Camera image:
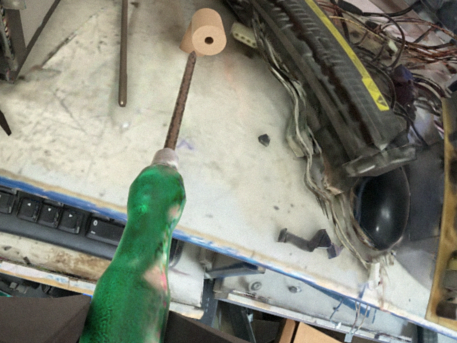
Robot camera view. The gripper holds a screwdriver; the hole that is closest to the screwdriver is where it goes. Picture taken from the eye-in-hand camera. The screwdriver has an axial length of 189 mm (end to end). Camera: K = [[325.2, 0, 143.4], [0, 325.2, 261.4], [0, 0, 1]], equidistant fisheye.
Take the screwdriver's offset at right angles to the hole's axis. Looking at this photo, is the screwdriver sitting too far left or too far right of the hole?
It's sitting too far left.
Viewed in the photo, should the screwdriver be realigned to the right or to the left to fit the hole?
Right
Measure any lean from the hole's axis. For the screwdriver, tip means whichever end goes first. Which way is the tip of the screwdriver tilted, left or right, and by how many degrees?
Right, 6 degrees
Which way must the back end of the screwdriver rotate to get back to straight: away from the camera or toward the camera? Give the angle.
Toward the camera, 4°
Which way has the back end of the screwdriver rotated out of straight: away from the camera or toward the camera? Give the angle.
Away from the camera, 4°
